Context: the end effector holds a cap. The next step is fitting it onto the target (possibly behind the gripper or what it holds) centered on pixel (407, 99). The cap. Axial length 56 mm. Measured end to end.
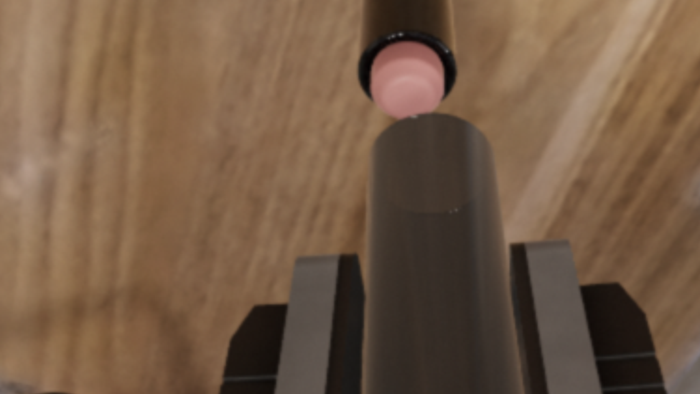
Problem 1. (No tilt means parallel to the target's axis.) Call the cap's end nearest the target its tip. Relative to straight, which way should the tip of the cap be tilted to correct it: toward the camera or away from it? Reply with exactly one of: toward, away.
toward
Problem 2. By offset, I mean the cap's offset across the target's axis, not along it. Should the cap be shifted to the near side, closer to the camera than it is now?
Yes
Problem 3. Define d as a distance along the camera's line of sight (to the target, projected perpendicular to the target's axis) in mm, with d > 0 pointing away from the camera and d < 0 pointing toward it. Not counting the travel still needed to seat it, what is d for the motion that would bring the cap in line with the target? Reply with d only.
-2.1
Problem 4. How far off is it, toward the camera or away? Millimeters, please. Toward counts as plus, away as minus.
-2.1 mm
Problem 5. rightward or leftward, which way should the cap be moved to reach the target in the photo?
leftward
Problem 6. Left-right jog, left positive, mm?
3.2 mm
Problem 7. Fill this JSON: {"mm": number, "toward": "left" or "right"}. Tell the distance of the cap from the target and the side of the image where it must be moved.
{"mm": 3.2, "toward": "left"}
